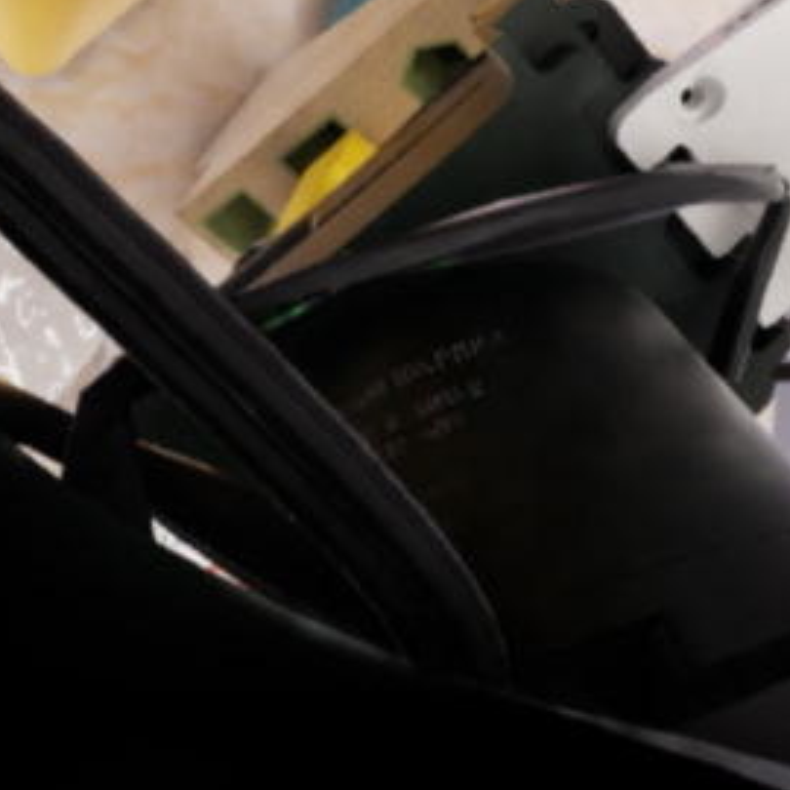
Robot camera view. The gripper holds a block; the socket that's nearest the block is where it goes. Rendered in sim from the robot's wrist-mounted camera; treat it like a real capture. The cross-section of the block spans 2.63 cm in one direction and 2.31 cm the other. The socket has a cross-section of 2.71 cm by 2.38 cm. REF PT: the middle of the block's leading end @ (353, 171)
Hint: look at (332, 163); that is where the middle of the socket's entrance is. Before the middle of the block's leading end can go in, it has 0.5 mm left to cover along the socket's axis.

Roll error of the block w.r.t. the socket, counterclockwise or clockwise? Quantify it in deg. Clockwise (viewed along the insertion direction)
Counterclockwise, 3 deg
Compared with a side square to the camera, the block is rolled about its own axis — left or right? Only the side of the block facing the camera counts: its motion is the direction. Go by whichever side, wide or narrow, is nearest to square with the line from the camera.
Right
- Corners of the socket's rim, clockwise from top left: (281, 159), (332, 118), (385, 166), (331, 204)
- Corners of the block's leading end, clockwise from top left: (304, 171), (352, 127), (405, 172), (354, 212)
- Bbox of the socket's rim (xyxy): [281, 118, 385, 204]
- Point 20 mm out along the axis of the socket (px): (314, 200)
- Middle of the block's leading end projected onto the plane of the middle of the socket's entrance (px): (354, 171)
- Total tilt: 1 deg
